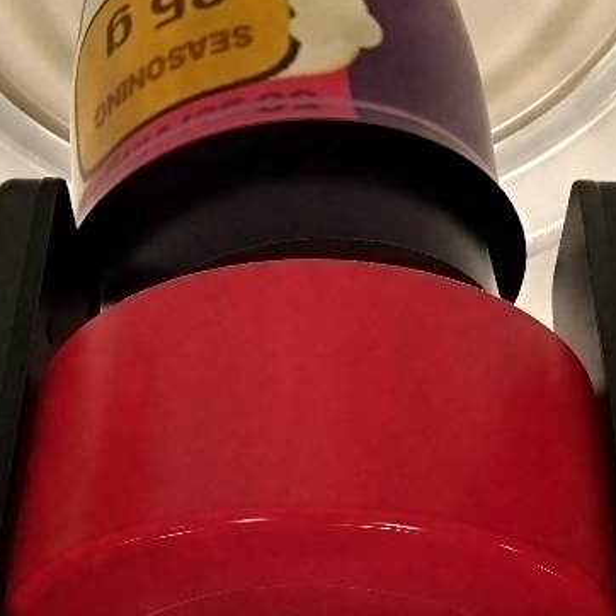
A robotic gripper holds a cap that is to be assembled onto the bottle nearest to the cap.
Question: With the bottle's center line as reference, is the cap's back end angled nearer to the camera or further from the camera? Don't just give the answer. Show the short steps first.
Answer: If it were straight, the cap would be seen about 57° from end-on
It's seen about 59° from end-on
Its back end leans 59 - 57 = 2° further from the camera, so its leading end points nearer to the camera
Answer: Further

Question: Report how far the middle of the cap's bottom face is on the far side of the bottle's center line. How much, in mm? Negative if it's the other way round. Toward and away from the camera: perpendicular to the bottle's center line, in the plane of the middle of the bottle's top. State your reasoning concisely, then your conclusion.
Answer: Leading end at x=318, y=424, bottle at x=306, y=374
Gap along the axis ≈ 12.9 mm
Pushed straight on, it lands at x=306, y=311
Its miss has a component of 62.7 px nearer to the camera
Scale that way ≈ 6.07 px/mm
Offset = 62.7 / 6.07 = 10.3 mm
Answer: -10.3

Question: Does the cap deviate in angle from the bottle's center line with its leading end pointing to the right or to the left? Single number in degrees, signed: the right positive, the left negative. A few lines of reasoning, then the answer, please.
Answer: Leading end at x=318, y=424
10 mm back along its center line: x=316, y=528
If it were straight, that would be at x=329, y=524
The difference has a component of 13.8 px to the left
At about 11.79 px/mm, that's 13.8 / 11.79 = 1.2 mm
Its back end leans asin(1.2 / 10) = 7° that way, so its leading end points to the right
Answer: +7
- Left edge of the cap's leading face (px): x=45, y=429
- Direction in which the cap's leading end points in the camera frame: [0.00, -0.73, 0.68]
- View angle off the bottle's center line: 55 degrees
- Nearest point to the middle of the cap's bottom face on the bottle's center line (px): x=318, y=485
